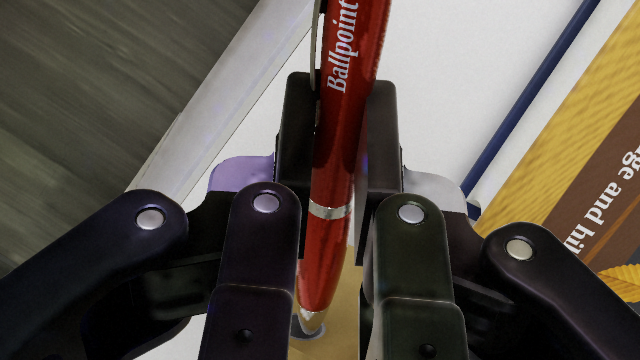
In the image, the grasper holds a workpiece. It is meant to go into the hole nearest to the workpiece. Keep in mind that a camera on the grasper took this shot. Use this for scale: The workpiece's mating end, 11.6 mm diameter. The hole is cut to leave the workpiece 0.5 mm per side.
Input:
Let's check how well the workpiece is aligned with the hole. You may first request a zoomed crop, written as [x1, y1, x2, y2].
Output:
[200, 110, 450, 360]
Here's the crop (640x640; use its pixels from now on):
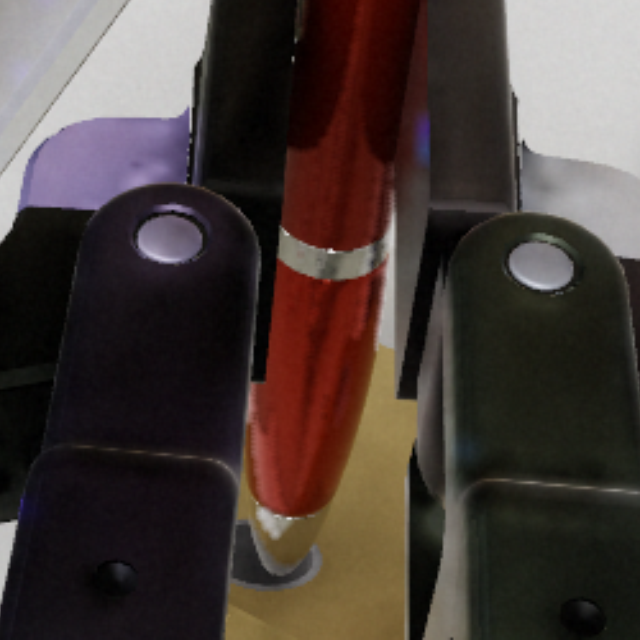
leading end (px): (279, 563)
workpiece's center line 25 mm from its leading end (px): (300, 423)
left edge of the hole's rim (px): (207, 546)
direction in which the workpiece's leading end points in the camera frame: [-0.10, 0.73, 0.67]
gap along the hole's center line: 1.3 mm
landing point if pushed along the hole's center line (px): (277, 572)

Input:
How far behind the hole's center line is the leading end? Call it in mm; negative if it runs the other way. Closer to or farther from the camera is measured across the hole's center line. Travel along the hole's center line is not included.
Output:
-3.4

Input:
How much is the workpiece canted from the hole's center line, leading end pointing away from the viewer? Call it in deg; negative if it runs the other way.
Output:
19.9

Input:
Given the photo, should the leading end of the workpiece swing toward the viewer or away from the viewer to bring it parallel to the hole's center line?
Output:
toward
